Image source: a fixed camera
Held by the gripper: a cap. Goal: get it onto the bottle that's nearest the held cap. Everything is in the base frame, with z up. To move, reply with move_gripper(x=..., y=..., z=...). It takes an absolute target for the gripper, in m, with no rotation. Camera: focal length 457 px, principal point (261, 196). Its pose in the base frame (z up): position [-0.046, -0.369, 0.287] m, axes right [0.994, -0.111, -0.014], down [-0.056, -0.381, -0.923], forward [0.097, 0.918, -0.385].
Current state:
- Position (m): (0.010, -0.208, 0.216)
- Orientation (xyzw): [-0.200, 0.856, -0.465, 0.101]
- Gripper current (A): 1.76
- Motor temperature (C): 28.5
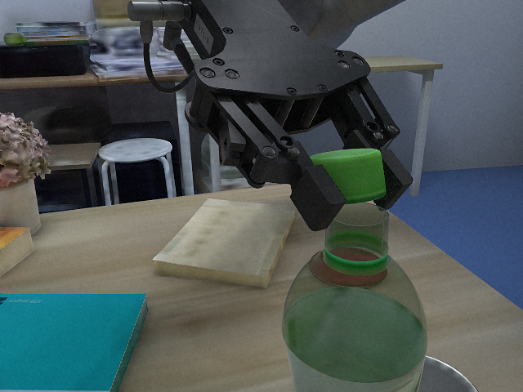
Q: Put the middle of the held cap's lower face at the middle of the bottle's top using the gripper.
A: move_gripper(x=0.013, y=-0.213, z=0.210)

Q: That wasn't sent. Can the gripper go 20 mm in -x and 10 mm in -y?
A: move_gripper(x=-0.010, y=-0.218, z=0.216)
